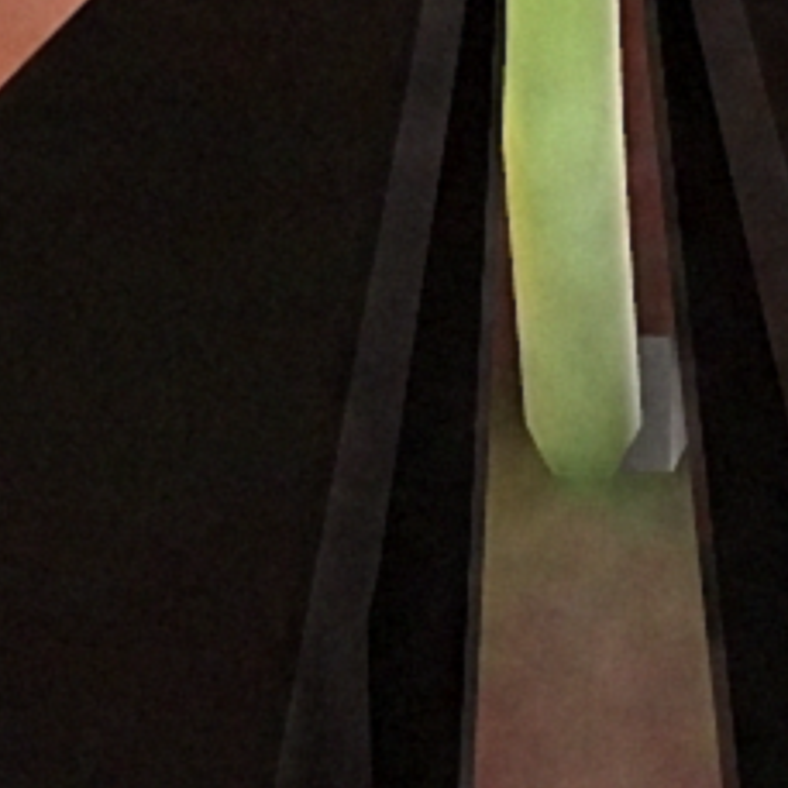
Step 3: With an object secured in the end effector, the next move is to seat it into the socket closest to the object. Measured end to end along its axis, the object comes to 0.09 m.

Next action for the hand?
Shift the object 3.3 mm right and 1.6 mm away from the camera. Then slide it straight in.
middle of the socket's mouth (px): (629, 401)
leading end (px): (583, 424)
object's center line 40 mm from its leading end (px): (573, 54)
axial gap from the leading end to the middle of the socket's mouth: 0.2 mm
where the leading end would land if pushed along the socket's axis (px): (583, 426)
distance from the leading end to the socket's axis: 3.7 mm
